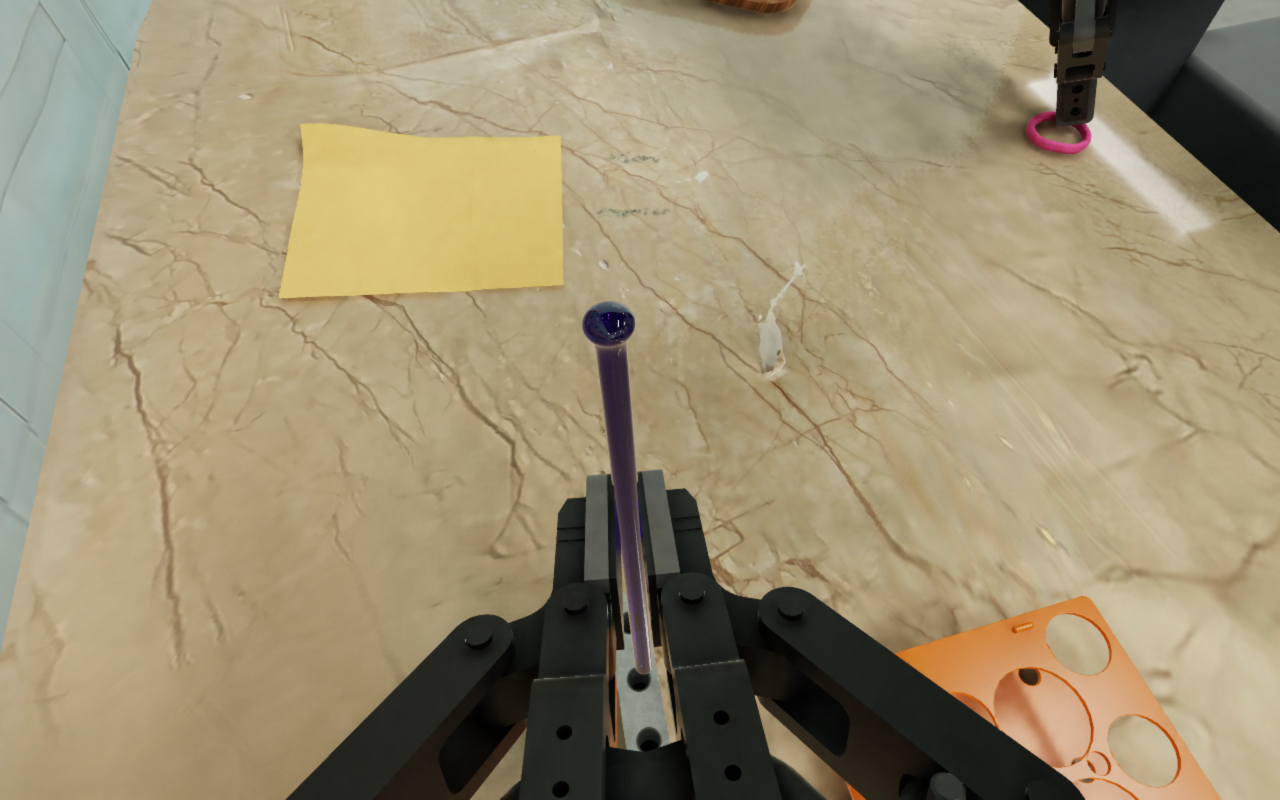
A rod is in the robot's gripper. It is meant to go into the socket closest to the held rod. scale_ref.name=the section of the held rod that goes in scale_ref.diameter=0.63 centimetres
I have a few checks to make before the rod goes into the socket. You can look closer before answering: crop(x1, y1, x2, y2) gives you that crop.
crop(600, 600, 700, 700)
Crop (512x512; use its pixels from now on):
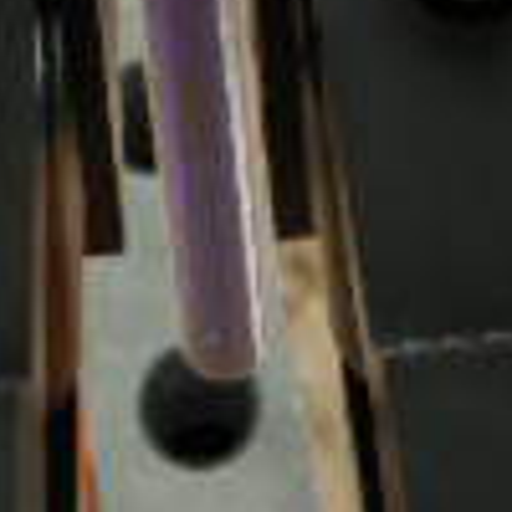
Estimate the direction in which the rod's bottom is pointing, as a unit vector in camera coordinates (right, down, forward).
[0.05, 0.68, 0.73]
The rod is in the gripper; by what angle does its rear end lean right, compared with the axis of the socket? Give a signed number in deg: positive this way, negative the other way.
-1.4
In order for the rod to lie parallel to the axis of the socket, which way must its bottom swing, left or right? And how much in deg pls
Left, 1.4°
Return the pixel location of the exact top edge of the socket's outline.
[199, 349]
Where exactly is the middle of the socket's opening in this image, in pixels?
[199, 405]
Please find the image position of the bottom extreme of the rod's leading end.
[226, 388]
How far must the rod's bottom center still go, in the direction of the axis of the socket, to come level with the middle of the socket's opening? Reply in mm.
Hard to tell from nearly end-on: roughly 0 to 23 mm. A look from the side would settle it.
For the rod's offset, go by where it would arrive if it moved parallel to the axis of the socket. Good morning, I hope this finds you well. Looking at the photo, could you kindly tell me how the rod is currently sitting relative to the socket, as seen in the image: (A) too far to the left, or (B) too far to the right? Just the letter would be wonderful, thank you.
B
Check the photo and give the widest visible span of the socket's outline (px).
112 px
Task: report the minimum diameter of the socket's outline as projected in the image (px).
107 px
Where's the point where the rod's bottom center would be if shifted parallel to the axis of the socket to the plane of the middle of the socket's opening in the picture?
[230, 399]
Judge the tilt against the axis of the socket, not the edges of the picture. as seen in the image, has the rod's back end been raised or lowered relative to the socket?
it's been raised.
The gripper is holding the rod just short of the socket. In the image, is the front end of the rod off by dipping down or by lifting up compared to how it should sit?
down
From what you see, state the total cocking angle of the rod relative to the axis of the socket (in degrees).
8.0°
